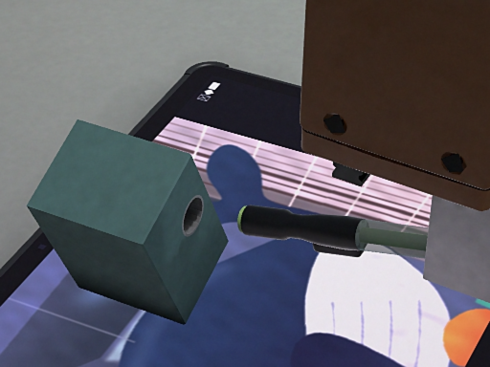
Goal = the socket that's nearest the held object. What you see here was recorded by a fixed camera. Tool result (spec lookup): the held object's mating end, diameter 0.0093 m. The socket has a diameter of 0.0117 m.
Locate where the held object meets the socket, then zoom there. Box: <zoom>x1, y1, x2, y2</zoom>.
<zoom>140, 100, 370, 330</zoom>
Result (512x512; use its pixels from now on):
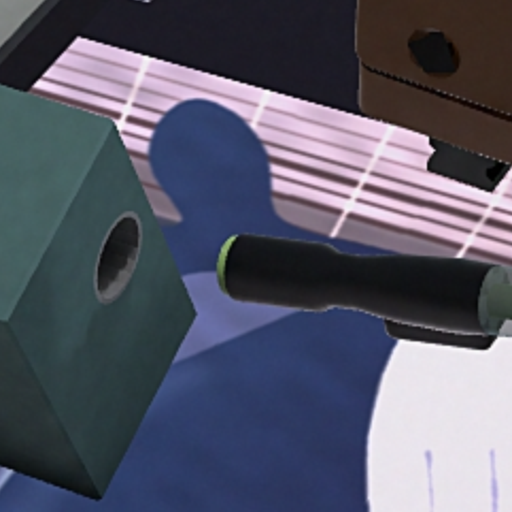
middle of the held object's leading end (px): [232, 266]
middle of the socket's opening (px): [118, 257]
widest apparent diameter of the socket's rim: 86 px
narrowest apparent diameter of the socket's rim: 34 px
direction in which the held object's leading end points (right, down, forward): [-0.85, -0.10, 0.51]
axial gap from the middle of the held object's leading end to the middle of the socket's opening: 14.7 mm
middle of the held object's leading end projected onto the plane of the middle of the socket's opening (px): [140, 236]
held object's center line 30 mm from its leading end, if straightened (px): [429, 329]
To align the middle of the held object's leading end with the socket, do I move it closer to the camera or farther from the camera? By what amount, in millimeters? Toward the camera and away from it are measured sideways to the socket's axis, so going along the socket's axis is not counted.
closer, 5.0 mm
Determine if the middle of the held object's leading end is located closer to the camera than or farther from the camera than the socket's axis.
farther
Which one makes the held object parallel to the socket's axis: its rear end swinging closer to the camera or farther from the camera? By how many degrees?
farther, 9°
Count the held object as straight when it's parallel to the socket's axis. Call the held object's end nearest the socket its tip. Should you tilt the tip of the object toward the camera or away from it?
toward
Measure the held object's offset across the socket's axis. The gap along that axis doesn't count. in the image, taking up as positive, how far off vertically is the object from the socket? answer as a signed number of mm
+3.7 mm
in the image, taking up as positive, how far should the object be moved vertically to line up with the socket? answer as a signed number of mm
-3.7 mm
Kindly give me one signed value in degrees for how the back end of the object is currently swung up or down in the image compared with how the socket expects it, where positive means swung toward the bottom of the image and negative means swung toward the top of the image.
-9°
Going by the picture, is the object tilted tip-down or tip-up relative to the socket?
tip-down
